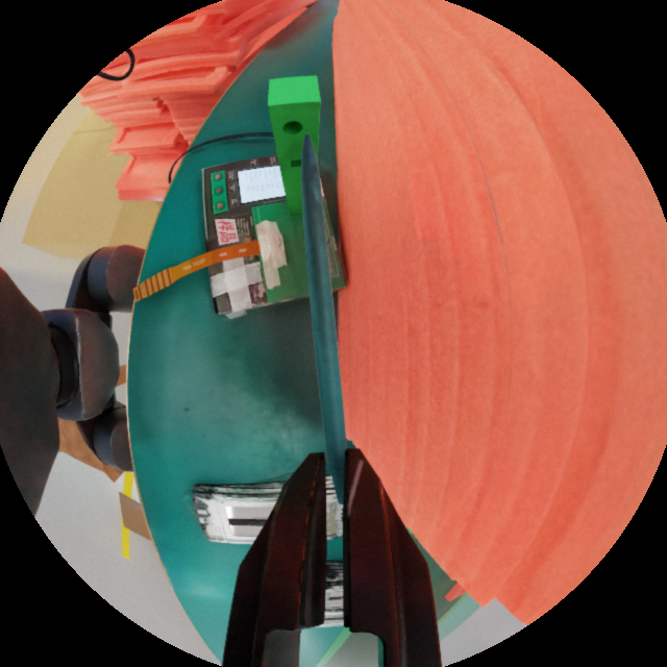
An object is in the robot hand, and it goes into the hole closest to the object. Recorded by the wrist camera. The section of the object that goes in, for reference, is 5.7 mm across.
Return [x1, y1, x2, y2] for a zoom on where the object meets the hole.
[250, 80, 360, 190]
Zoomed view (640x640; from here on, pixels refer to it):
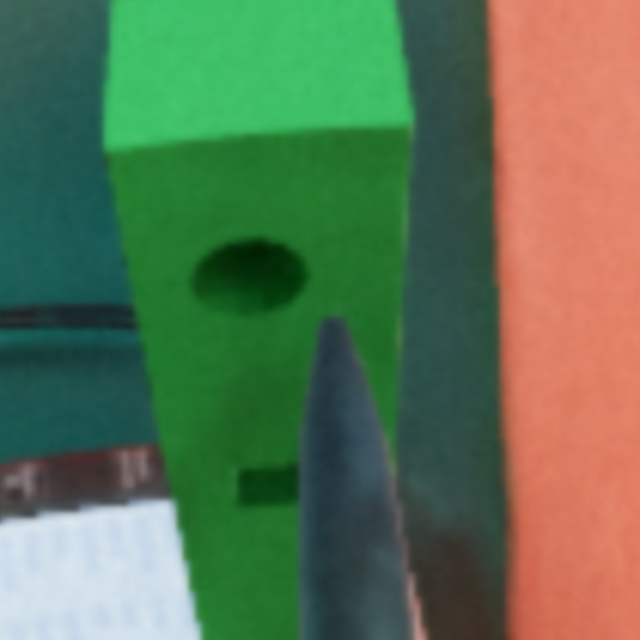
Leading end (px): (332, 322)
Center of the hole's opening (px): (249, 278)
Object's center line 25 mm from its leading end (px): (353, 582)
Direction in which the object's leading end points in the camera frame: [-0.10, -0.99, 0.03]
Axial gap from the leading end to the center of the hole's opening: 6 mm
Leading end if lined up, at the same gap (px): (252, 336)
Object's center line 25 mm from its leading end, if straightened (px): (358, 600)
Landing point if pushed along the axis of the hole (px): (327, 264)

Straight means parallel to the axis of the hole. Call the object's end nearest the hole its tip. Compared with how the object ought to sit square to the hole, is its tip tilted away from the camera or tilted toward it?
Away from the camera

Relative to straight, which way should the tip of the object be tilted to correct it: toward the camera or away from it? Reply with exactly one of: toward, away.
toward

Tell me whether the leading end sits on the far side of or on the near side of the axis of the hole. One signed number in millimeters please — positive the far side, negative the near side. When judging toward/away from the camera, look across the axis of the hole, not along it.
-1
